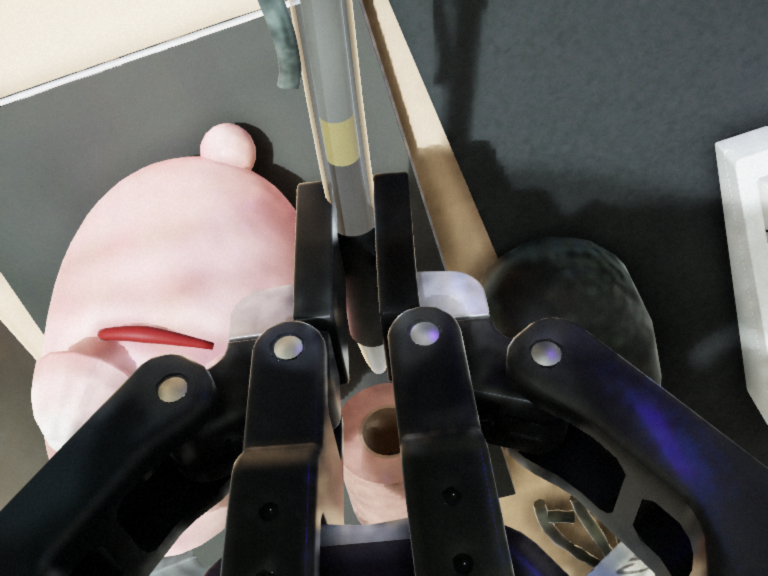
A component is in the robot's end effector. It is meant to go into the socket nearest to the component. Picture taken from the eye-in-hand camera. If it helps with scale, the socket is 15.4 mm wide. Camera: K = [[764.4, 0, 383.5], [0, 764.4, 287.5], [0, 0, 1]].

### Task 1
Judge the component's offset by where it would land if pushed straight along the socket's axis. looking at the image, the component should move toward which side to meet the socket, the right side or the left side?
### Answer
the left side
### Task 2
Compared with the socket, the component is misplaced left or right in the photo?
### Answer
Right
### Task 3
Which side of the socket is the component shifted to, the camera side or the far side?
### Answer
The far side, 1.5 mm.
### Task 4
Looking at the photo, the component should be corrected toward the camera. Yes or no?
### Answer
Yes
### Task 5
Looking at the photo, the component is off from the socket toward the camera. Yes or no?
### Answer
No
